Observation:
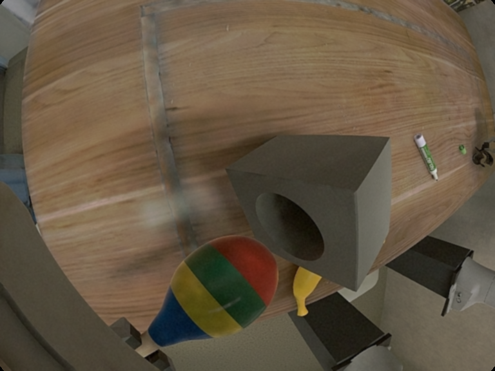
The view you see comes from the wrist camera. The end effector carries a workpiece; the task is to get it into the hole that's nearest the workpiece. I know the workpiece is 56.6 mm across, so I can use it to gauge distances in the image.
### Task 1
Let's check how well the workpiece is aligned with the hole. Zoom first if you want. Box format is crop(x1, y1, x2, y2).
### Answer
crop(80, 100, 350, 370)
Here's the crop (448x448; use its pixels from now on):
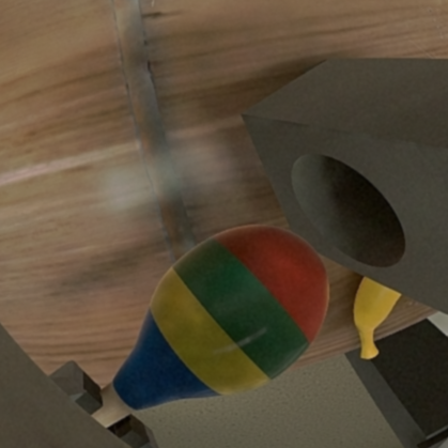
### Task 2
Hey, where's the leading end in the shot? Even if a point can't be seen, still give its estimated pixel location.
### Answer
x=309, y=247
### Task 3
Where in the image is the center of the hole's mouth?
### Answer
x=343, y=215
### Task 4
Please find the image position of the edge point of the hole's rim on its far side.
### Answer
x=322, y=235
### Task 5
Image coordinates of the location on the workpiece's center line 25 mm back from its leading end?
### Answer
x=262, y=289
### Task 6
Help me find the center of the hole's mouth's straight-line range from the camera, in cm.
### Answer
14.4 cm
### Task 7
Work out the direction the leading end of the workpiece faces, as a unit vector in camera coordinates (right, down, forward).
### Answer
[0.73, -0.55, 0.40]
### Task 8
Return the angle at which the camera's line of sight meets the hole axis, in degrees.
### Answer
61
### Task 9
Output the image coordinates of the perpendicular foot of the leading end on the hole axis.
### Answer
x=312, y=245
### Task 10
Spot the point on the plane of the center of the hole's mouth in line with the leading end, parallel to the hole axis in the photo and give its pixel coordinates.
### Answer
x=340, y=217
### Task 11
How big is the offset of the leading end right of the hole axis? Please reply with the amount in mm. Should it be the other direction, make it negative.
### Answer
-0.1
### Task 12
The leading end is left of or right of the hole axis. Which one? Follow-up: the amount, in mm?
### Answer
0.1 mm left
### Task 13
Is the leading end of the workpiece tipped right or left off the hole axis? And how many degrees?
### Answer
1 degree right
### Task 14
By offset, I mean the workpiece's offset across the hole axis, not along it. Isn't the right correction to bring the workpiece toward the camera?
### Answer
Yes
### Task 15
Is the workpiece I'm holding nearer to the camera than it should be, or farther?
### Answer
It's farther than it should be.
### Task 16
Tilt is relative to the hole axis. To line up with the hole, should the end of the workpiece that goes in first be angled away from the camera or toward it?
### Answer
away
